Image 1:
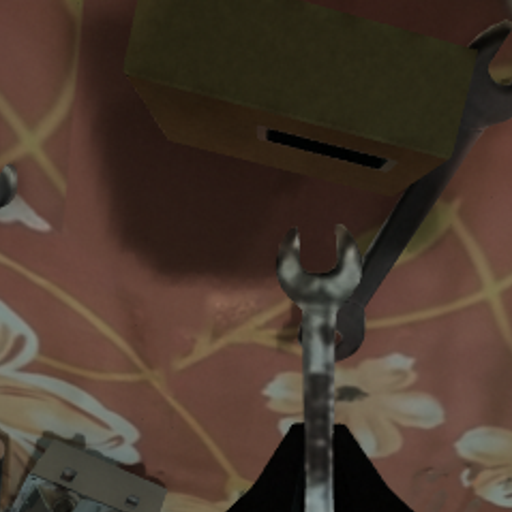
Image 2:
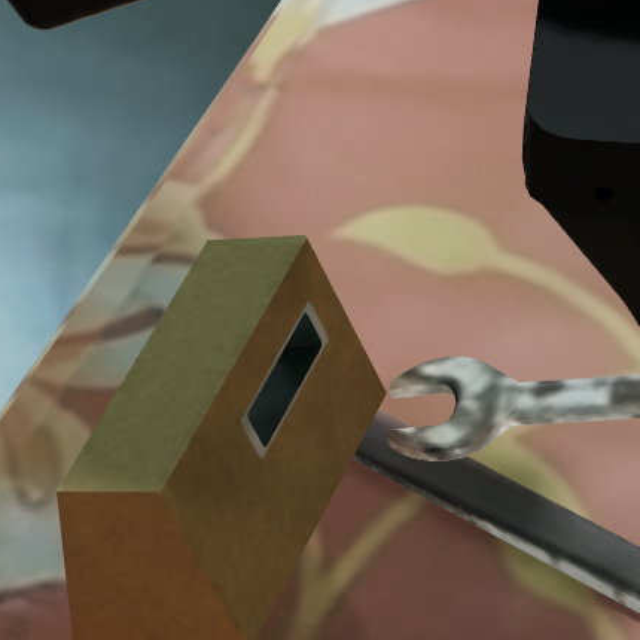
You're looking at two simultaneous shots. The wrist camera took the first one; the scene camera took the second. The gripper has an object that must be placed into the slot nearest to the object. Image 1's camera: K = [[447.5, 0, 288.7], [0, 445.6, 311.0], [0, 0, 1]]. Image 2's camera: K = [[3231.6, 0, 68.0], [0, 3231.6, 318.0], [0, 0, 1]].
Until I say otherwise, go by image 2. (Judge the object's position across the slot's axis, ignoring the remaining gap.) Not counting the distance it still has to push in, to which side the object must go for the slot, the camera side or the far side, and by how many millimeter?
To the camera side, 9 mm.
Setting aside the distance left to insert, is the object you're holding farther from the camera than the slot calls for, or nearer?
Farther
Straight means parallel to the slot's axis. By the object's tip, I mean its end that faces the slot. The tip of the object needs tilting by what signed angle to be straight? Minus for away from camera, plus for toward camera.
-17°
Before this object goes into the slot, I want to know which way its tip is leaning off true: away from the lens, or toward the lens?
Toward the lens
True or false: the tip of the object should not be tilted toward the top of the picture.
False
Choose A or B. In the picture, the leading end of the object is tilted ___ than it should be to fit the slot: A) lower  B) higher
A
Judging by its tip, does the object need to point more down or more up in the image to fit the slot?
up
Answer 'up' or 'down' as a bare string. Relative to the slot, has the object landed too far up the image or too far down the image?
down
